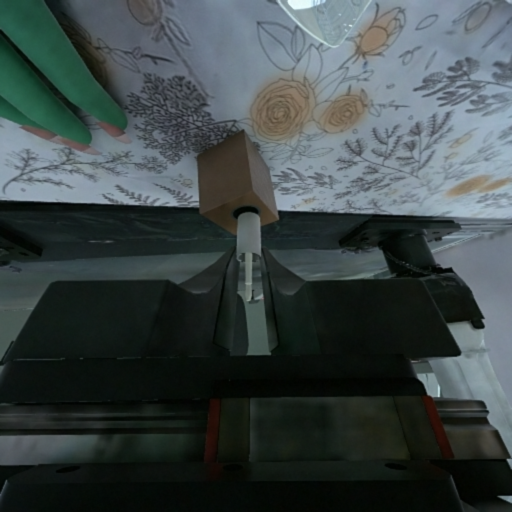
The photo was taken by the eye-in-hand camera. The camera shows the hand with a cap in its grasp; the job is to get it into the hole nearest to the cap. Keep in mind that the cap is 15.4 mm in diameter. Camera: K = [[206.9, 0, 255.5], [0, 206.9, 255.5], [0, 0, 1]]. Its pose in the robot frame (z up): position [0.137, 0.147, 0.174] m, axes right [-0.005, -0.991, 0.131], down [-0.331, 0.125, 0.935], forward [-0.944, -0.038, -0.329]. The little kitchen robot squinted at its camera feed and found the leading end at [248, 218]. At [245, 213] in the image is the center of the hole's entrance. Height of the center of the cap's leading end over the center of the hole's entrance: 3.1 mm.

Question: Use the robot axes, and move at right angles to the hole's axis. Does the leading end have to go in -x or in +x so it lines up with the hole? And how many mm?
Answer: +x, 1.8 mm

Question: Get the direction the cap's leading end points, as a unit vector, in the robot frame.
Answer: [-0.12, -0.12, -0.99]

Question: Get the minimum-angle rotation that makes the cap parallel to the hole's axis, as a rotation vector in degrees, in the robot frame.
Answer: [7, -7, 0]

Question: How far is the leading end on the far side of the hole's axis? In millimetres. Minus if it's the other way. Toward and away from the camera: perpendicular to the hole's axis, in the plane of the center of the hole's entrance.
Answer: 1.9

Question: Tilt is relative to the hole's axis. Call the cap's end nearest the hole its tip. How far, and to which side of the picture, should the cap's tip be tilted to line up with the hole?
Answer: 7° to the left

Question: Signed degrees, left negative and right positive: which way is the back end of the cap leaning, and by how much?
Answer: -7°

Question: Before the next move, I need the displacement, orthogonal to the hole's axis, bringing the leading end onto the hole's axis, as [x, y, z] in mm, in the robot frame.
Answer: [1.8, 1.7, 0.0]

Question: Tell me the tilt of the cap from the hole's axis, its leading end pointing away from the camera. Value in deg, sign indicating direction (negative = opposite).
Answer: 7

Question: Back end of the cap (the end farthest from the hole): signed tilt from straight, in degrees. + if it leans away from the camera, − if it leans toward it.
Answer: -7°
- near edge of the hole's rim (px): [244, 206]
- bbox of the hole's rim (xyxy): [232, 206, 258, 220]
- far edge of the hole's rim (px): [246, 219]
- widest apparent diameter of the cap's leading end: 22 px
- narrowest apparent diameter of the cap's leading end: 13 px
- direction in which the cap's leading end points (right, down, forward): [-0.01, -0.90, 0.44]
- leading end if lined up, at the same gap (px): [246, 217]
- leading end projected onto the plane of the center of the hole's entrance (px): [248, 214]
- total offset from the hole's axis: 2.5 mm
